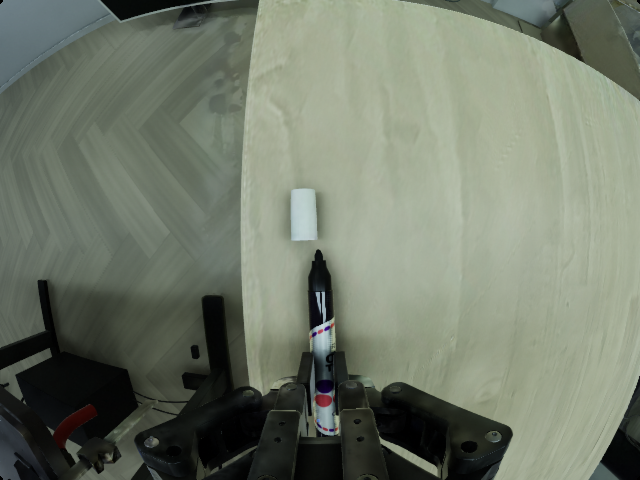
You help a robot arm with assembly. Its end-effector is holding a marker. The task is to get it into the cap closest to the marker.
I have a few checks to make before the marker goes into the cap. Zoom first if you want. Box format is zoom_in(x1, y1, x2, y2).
zoom_in(260, 220, 360, 320)
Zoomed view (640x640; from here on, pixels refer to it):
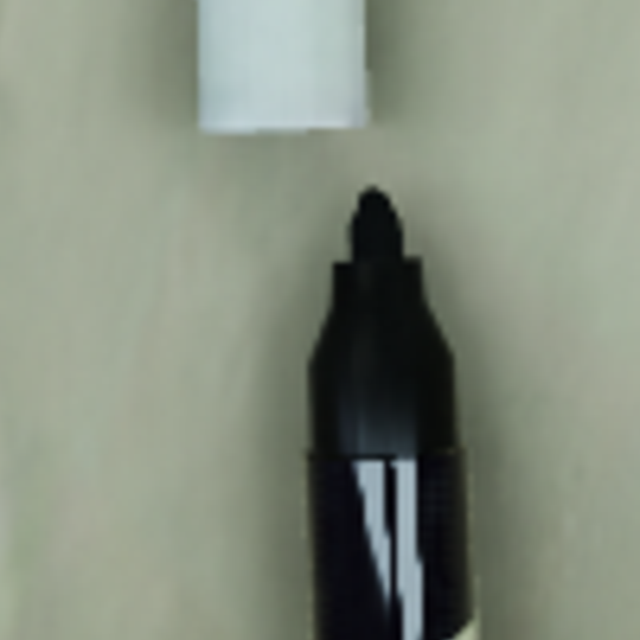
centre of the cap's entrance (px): (284, 127)
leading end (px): (373, 186)
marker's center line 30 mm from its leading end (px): (388, 523)
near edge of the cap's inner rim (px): (281, 129)
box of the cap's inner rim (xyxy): [202, 124, 364, 130]
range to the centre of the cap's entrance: 15.1 cm
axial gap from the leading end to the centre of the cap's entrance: 5.5 mm
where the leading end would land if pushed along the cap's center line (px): (371, 123)
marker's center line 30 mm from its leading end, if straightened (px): (383, 517)
